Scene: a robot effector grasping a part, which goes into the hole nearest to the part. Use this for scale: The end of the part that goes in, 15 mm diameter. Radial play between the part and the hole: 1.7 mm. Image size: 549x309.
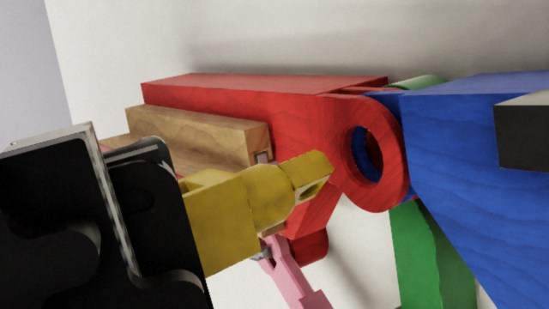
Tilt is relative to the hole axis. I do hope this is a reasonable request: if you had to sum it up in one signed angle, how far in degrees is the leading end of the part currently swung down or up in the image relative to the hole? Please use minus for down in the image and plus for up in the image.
+4°

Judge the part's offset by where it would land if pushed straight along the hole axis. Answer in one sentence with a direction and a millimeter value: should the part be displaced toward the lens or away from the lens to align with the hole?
It should be displaced 7.2 mm toward the lens.

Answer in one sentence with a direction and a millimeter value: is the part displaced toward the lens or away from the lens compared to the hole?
It is displaced 7.2 mm away from the lens.

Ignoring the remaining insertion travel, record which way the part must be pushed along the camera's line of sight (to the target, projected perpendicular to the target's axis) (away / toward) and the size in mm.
Toward, 7.2 mm
